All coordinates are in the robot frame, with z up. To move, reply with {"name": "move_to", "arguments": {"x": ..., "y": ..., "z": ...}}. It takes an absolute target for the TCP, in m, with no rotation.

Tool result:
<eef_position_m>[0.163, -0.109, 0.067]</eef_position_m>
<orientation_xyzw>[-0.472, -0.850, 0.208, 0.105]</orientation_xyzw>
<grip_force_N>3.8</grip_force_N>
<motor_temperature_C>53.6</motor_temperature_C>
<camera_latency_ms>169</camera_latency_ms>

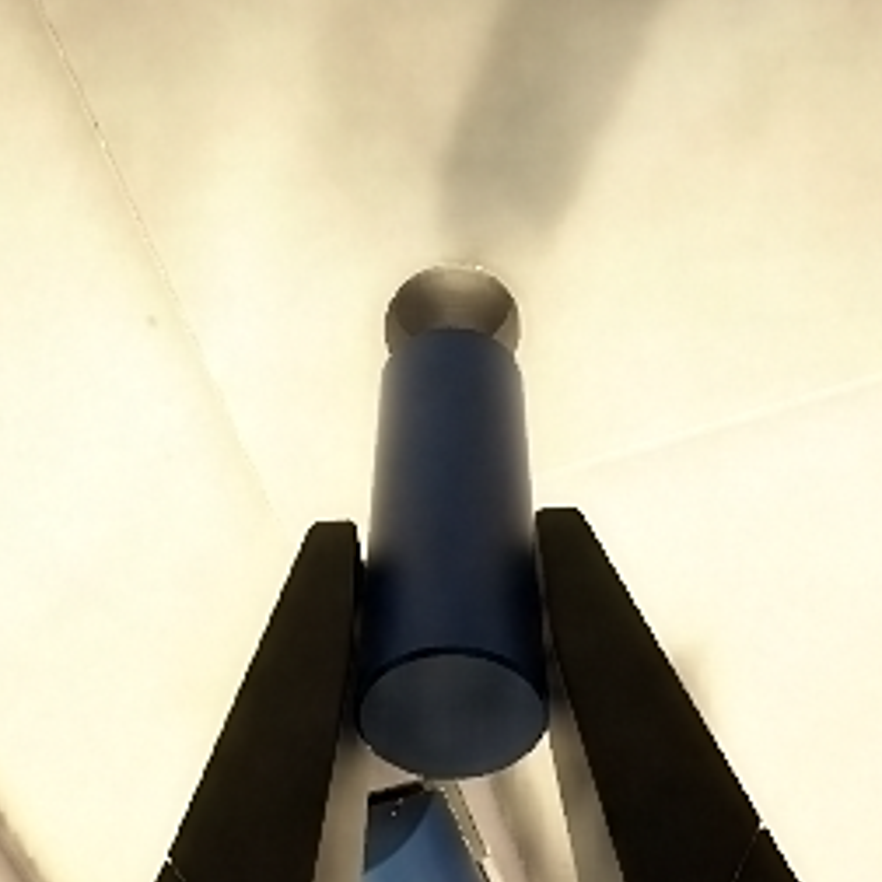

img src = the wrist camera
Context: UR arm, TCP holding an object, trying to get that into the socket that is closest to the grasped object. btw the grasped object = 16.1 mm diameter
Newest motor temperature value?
53.6 C
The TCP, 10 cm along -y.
{"name": "move_to", "arguments": {"x": 0.163, "y": -0.209, "z": 0.067}}
